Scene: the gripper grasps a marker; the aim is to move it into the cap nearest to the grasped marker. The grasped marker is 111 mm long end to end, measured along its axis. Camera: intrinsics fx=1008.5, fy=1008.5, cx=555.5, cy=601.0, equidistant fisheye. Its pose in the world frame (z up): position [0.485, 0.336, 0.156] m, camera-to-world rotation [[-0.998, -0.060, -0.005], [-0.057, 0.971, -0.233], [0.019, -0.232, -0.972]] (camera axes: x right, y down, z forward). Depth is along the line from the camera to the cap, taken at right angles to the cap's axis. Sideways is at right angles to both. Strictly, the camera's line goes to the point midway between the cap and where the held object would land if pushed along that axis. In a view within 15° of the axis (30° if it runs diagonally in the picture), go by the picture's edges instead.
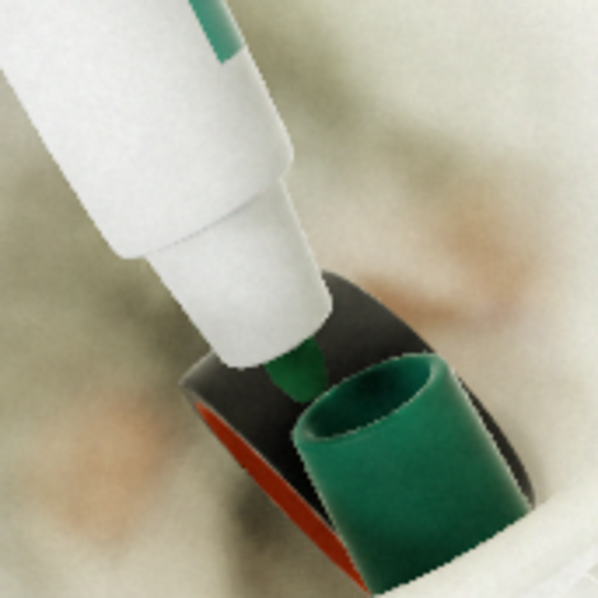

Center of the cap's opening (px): [367, 396]
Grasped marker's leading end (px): [313, 393]
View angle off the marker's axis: 65 deg
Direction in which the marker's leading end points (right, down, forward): [0.32, 0.67, 0.67]
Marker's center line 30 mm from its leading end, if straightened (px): [168, 101]
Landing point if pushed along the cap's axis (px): [329, 425]
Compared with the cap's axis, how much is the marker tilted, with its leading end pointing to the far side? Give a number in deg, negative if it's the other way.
+6
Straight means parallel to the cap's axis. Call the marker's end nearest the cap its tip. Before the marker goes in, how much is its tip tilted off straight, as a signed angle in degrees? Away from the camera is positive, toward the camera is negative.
+6°
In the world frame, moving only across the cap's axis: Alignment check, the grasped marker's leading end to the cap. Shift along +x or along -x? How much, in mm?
-x, 3 mm
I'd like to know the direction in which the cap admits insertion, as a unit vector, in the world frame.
[-0.37, 0.57, -0.73]
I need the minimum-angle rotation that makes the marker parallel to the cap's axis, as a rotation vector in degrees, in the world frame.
[6, 2, -2]
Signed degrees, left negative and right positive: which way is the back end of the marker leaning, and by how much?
-2°
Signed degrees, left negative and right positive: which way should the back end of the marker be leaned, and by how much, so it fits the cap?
+2°
